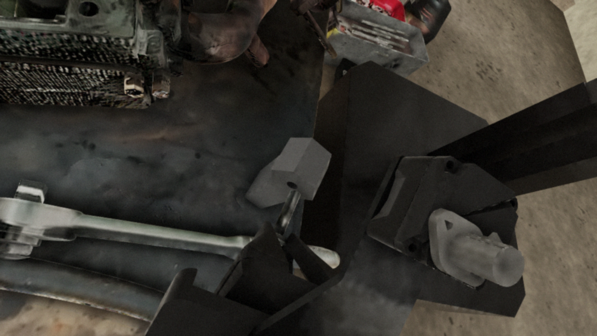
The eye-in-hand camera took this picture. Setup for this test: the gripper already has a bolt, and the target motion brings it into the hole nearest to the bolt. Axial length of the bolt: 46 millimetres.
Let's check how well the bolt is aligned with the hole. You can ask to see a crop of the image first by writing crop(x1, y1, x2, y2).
crop(260, 150, 360, 250)
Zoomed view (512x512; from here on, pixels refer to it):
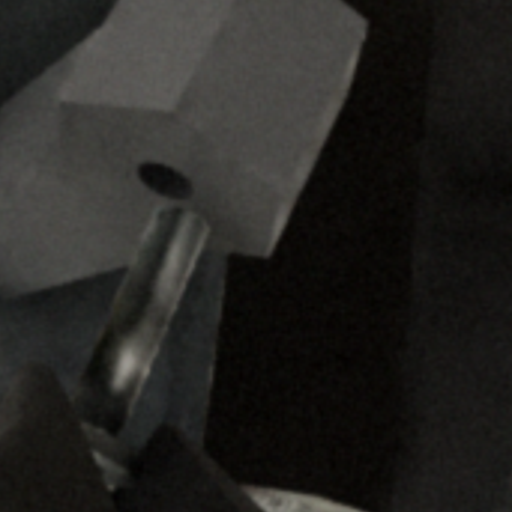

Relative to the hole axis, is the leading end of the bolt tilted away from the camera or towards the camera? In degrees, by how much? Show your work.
If it were straight, the bolt would be seen about 64° from end-on
It's seen about 68° from end-on
Its back end leans 68 - 64 = 4° away from the camera, so its leading end points towards the camera
So: 4° towards

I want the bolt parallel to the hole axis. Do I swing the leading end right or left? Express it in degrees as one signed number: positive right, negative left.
4

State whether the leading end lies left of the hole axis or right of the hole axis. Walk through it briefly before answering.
Leading end at (183, 218), hole at (165, 181)
Gap along the axis ≈ 4.0 mm
Pushed straight in, it lands at (195, 195)
Its miss has a component of 32.6 px right
Scale that way ≈ 7.16 px/mm
Offset = 32.6 / 7.16 = 4.6 mm
So: right
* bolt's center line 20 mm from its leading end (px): (126, 346)
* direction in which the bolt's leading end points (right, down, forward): [0.37, -0.82, 0.44]
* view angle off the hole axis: 63°
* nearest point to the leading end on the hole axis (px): (153, 204)
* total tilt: 6°
